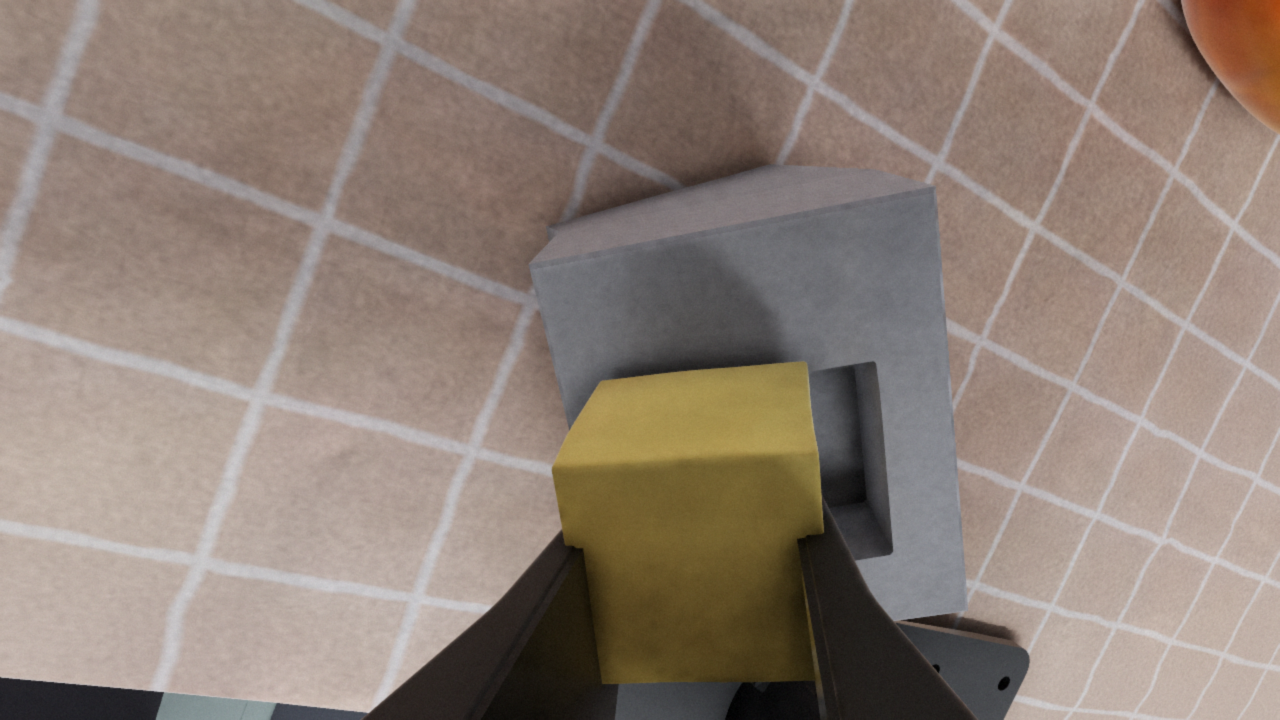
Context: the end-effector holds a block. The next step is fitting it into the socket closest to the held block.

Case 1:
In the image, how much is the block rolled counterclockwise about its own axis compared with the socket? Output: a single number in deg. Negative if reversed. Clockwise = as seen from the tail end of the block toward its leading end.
-3.8

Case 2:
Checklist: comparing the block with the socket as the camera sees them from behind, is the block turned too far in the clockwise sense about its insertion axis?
Yes

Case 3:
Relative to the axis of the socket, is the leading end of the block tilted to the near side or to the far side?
Far side

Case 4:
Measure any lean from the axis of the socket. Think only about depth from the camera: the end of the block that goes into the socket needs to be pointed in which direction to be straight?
Toward the camera

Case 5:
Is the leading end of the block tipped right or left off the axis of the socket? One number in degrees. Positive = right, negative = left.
4.9

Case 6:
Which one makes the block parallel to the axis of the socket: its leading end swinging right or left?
Left

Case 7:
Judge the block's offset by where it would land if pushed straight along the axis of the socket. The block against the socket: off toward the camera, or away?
toward the camera

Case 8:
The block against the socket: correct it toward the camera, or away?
away
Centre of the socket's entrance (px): (778, 480)
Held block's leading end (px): (710, 465)
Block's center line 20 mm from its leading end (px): (704, 523)
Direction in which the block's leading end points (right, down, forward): [0.13, -0.30, 0.95]
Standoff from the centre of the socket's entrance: 6 mm
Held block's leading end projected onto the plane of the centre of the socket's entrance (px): (708, 450)
